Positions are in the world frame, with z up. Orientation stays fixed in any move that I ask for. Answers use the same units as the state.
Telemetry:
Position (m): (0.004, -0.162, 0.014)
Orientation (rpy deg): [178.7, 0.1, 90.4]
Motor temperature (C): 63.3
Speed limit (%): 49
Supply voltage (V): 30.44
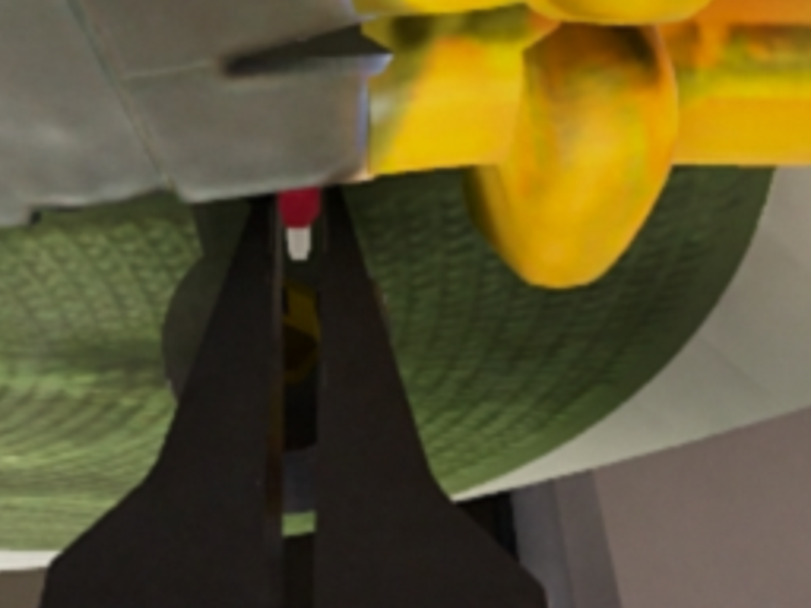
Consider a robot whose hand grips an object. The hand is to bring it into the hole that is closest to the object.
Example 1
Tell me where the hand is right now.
(0.004, -0.162, 0.014)
